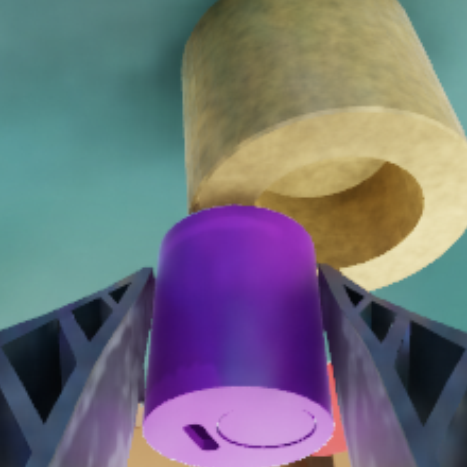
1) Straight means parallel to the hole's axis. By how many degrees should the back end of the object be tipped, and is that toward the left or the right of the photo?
5°, toward the right.
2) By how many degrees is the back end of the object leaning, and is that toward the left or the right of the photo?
5°, toward the left.
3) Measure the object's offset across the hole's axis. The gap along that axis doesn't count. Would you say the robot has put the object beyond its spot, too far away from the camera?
Yes
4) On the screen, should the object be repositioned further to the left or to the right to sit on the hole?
It should be repositioned further to the right.
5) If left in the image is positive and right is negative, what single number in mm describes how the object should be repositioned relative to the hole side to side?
-18.4 mm
